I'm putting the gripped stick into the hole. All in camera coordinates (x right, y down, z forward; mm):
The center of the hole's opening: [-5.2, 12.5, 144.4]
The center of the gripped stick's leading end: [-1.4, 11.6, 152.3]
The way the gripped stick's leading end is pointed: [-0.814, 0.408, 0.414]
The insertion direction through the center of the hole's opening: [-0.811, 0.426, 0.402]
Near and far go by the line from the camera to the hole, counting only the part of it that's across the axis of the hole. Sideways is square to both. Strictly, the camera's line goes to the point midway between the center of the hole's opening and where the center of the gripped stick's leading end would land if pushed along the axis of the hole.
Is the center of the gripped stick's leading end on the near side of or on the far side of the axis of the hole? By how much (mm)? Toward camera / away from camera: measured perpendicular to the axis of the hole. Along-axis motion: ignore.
8.8 mm to the far side
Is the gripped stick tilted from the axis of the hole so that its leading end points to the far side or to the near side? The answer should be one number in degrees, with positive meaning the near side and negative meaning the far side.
-1
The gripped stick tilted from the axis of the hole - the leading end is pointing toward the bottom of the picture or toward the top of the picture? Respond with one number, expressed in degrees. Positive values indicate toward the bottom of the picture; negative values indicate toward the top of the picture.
-1
